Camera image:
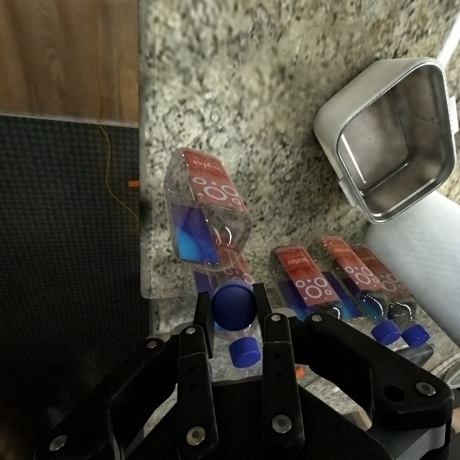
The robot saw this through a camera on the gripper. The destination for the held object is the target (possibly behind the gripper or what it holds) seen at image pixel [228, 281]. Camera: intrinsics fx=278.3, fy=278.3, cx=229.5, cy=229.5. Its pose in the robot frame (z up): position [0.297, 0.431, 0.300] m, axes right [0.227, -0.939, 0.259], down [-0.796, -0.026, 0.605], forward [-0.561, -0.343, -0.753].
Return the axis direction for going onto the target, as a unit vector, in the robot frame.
[0.00, 0.00, -1.00]
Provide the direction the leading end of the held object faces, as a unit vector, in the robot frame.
[-0.55, -0.37, -0.75]
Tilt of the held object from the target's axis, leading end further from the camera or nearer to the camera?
Further
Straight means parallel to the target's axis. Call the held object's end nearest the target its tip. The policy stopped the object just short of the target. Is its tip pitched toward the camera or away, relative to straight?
Its tip is pitched away from the camera.
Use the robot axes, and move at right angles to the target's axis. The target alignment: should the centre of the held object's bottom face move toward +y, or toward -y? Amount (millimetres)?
+y, 2.0 mm
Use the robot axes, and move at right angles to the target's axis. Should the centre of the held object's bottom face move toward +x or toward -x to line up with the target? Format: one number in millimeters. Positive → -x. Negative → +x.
-5.1
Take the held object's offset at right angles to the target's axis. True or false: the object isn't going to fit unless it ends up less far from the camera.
True
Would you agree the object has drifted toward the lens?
No
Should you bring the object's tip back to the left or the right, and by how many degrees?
The left, 5.4°
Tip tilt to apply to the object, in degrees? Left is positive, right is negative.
+5.4°
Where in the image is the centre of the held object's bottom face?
(234, 301)
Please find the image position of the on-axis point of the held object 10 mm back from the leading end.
(234, 305)
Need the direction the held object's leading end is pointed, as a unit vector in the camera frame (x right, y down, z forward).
[0.03, 0.00, 1.00]
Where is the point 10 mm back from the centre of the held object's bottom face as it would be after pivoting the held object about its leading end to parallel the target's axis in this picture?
(238, 313)
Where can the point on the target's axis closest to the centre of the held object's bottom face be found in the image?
(233, 296)
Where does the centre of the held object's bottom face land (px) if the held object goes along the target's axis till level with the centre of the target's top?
(229, 285)
